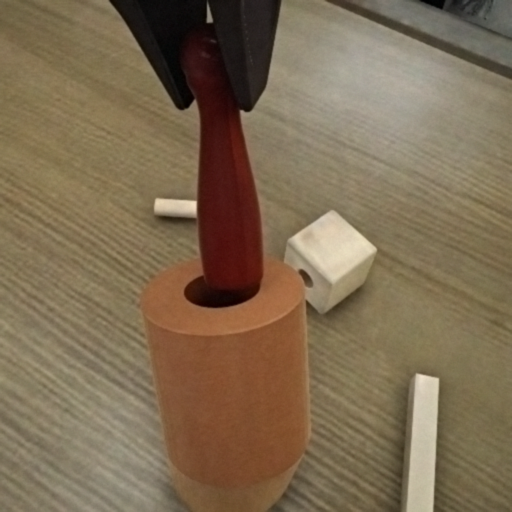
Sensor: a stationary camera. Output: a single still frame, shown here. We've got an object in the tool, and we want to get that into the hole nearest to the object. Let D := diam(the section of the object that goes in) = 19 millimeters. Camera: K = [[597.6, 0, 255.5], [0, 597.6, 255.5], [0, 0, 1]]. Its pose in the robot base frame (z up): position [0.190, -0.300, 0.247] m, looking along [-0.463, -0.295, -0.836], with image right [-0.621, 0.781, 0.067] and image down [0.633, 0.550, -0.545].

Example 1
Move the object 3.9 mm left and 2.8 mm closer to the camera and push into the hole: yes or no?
No. Swing the object's tail end 3 degrees closer to the camera, pivoting on its leading end. Then make that move, and guide it straight in.
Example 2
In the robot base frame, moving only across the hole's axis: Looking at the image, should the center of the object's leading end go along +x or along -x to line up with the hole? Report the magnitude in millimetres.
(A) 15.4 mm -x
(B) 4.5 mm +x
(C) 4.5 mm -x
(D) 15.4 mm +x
B
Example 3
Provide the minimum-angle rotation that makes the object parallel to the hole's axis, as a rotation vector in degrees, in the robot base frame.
[-2, 3, 1]
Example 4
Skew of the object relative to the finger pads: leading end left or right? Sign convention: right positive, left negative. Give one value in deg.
1
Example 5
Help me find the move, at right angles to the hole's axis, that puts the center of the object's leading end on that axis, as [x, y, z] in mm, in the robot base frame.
[4.5, -1.1, 1.2]
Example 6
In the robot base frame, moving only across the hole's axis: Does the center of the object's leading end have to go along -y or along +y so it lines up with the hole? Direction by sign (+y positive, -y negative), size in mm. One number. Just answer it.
-1.1
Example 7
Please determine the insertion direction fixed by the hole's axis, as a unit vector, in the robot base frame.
[0.33, 0.42, -0.84]
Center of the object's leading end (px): (234, 278)
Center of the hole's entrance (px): (222, 288)
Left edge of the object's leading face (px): (204, 281)
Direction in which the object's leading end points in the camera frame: [0.06, 0.92, 0.38]
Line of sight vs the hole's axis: 62 degrees
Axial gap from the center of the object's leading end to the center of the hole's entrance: 1.3 mm
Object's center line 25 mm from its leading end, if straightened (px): (226, 200)
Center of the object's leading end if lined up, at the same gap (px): (221, 284)
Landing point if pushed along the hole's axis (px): (234, 282)
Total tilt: 3 degrees
